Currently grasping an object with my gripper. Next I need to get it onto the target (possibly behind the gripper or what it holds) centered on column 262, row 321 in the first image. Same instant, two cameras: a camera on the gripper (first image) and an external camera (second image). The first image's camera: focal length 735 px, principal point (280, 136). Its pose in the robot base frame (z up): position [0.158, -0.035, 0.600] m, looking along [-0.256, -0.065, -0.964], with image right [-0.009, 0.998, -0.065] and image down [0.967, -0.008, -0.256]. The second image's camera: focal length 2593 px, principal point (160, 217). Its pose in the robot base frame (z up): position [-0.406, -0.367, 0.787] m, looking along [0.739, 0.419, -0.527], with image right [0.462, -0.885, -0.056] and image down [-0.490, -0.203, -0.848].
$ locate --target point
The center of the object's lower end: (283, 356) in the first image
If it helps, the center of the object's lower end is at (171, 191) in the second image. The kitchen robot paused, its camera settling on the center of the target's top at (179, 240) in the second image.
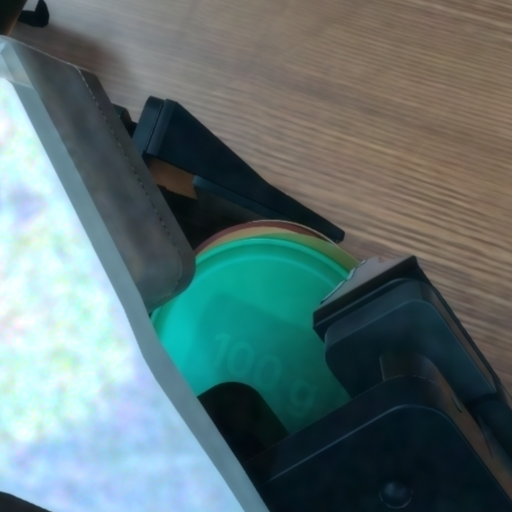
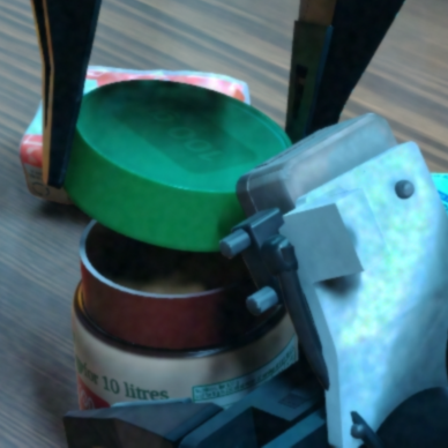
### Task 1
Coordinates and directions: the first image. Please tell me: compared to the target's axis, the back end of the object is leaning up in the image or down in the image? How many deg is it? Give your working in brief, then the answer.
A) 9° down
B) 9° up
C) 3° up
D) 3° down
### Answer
Leading end at (283, 356)
10 mm back along its center line: (273, 363)
If it were straight, that would be at (281, 357)
The difference has a component of 5.9 px down in the image
At about 4.0 px/mm, that's 5.9 / 4.0 = 1.5 mm
Its back end leans asin(1.5 / 10) = 9° that way, so its leading end points up in the image
=> A
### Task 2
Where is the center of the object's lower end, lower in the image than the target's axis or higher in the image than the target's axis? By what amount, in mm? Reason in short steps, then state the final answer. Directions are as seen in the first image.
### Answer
Leading end at (283, 356), target at (262, 321)
Gap along the axis ≈ 10.0 mm
Pushed straight on, it lands at (285, 355)
Its miss has a component of 33.8 px down in the image
Scale that way ≈ 3.58 px/mm
Offset = 33.8 / 3.58 = 9.4 mm
=> lower, 9.4 mm
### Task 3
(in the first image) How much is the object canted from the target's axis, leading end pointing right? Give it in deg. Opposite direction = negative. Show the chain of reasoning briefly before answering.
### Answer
Leading end at (283, 356)
10 mm back along its center line: (273, 363)
If it were straight, that would be at (281, 357)
The difference has a component of 8.0 px left
At about 3.82 px/mm, that's 8.0 / 3.82 = 2.1 mm
Its back end leans asin(2.1 / 10) = 12° that way, so its leading end points right
=> 12
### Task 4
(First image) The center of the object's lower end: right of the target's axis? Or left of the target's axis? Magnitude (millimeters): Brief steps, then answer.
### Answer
Leading end at (283, 356), target at (262, 321)
Gap along the axis ≈ 10.0 mm
Pushed straight on, it lands at (285, 355)
Its miss has a component of 23.4 px right
Scale that way ≈ 3.45 px/mm
Offset = 23.4 / 3.45 = 6.8 mm
=> right, 6.8 mm
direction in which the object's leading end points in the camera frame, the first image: [0.27, 0.10, 0.96]
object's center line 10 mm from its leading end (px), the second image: (178, 162)
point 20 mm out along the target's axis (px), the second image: (175, 182)
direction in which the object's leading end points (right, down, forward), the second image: [-0.20, 0.85, 0.49]
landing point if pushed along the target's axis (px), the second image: (173, 220)
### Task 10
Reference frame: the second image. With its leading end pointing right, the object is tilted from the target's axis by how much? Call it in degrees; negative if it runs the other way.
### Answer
-15
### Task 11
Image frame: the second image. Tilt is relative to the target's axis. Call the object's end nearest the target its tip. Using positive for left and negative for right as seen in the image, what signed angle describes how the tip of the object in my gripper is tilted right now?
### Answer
15°
